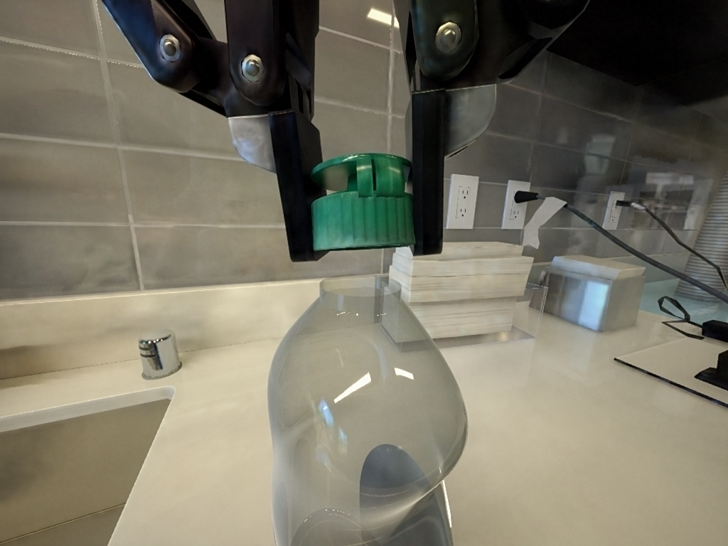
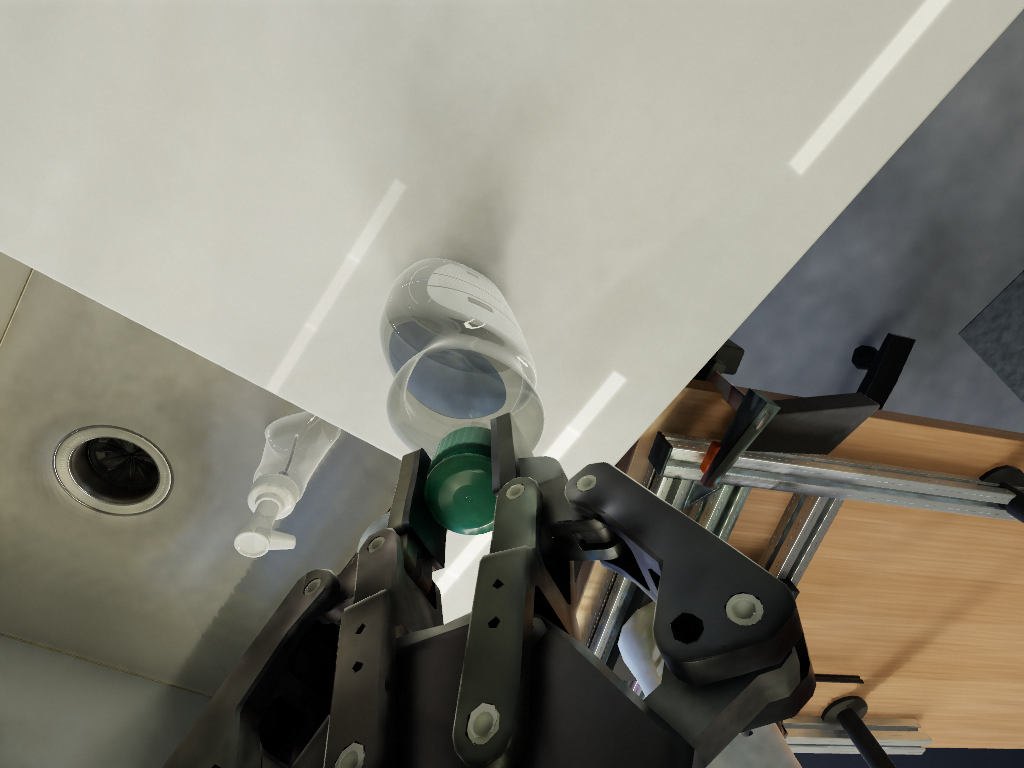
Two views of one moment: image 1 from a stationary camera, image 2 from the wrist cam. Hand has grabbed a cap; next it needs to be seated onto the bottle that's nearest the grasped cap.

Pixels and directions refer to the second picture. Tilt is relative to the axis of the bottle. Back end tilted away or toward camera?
toward

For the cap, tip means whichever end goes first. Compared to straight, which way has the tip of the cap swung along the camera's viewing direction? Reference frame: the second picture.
Away from the camera

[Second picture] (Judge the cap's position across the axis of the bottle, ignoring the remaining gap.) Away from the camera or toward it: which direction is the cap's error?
Toward the camera.

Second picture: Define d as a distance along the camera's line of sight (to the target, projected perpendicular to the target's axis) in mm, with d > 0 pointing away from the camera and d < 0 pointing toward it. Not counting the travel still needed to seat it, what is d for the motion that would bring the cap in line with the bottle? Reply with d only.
2.0

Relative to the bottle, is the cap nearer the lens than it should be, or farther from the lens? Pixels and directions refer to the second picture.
Nearer

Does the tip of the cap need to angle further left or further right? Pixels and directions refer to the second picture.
Further left
